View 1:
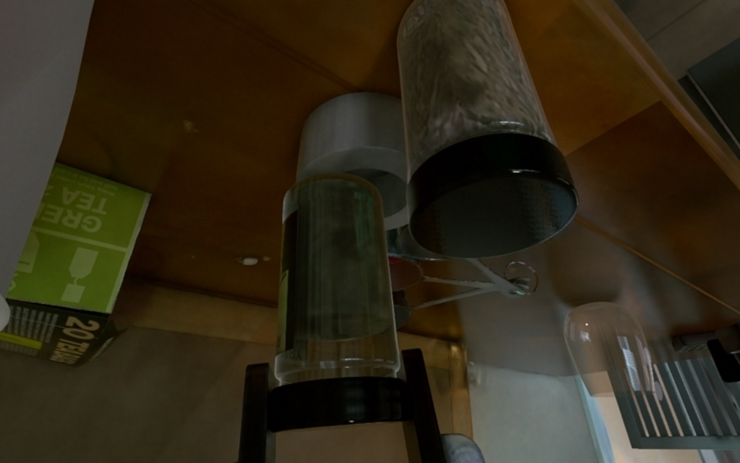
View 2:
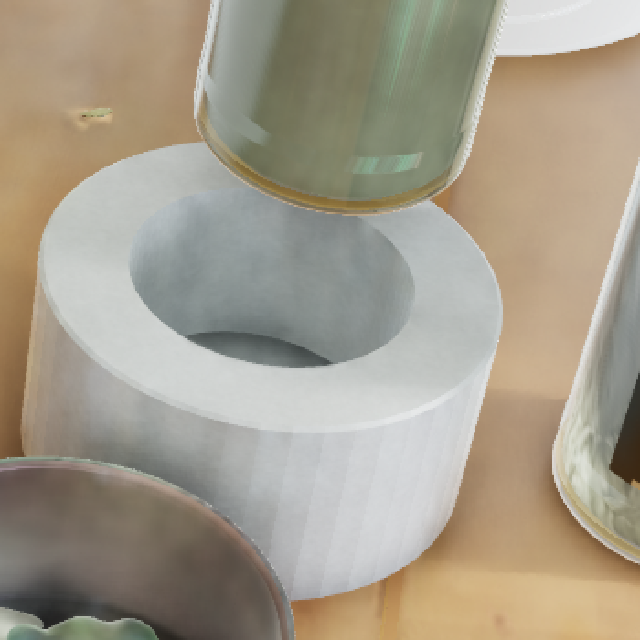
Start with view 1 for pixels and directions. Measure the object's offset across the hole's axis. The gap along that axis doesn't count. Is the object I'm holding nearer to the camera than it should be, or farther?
It's nearer than it should be.
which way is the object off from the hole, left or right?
left
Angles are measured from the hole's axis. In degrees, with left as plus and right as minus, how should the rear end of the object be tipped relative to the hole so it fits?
+4°
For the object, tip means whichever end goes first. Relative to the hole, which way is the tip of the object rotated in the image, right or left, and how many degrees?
Left, 4 degrees
